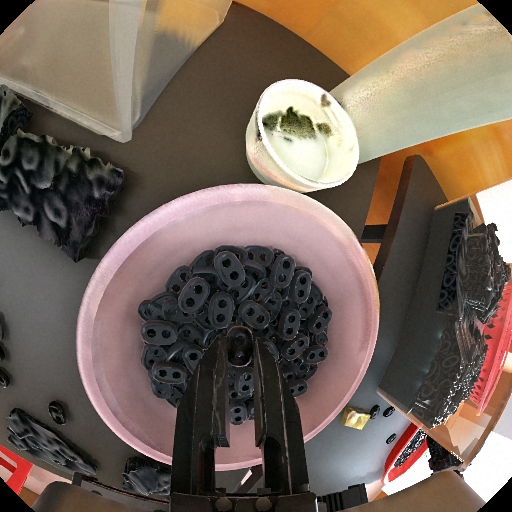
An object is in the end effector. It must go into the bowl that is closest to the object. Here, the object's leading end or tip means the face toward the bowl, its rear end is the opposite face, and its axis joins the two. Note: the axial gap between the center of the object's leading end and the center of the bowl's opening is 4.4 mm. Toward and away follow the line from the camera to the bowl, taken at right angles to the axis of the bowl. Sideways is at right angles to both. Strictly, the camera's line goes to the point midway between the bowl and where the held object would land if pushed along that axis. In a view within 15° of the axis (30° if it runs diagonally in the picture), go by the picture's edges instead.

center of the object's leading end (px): [239, 344]
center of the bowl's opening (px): [259, 361]
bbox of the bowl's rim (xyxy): [96, 202, 370, 460]
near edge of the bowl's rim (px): [163, 222]
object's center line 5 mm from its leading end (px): [239, 348]
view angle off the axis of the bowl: 36°
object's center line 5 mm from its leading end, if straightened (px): [242, 348]
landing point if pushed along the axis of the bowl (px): [236, 340]
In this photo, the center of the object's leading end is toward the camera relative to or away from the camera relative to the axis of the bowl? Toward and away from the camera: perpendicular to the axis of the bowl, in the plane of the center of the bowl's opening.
toward
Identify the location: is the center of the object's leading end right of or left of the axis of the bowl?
left
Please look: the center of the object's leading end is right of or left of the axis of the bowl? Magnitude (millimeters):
left, 2.8 mm
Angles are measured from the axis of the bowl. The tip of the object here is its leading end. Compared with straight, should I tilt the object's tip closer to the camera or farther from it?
Closer to the camera.
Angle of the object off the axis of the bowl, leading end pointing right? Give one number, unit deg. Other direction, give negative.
14
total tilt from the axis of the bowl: 16°
